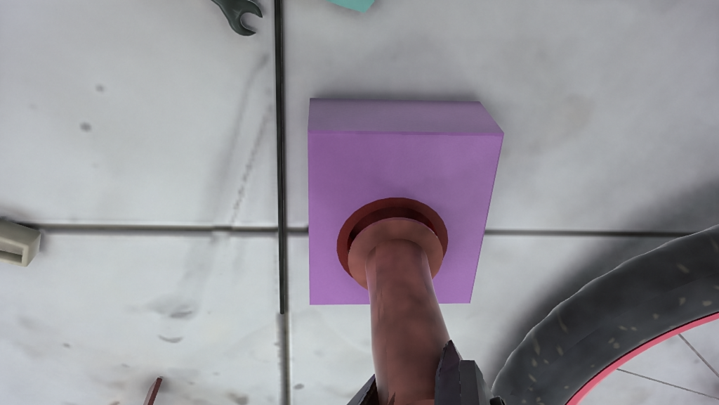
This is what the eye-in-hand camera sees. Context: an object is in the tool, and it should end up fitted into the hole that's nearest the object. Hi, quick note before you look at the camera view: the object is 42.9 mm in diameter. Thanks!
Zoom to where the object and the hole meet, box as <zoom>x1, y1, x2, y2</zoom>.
<zoom>220, 35, 590, 405</zoom>
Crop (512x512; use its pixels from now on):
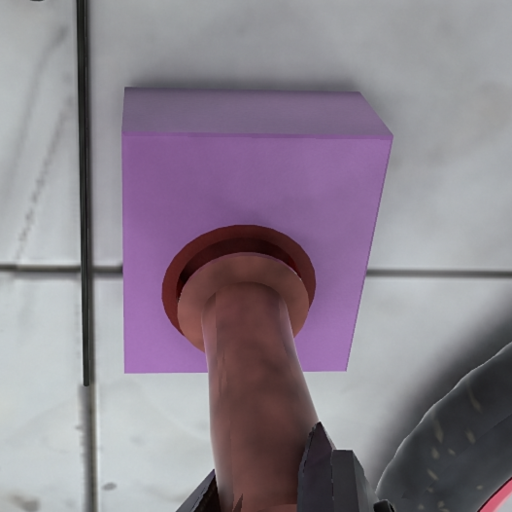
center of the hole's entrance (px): (239, 291)
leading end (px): (242, 305)
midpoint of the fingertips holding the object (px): (274, 454)
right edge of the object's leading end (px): (306, 293)
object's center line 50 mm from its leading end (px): (262, 420)
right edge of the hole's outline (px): (301, 279)
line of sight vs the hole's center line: 36°
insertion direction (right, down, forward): [-0.06, -0.51, 0.86]
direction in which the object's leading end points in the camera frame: [-0.05, -0.53, 0.85]
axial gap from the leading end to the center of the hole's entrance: 12.3 mm
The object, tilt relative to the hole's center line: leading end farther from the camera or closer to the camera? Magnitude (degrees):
closer, 1°
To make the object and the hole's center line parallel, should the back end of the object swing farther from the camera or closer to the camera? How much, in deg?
closer, 1°
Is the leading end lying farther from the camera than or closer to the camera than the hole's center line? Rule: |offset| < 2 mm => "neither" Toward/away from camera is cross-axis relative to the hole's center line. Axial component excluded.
closer
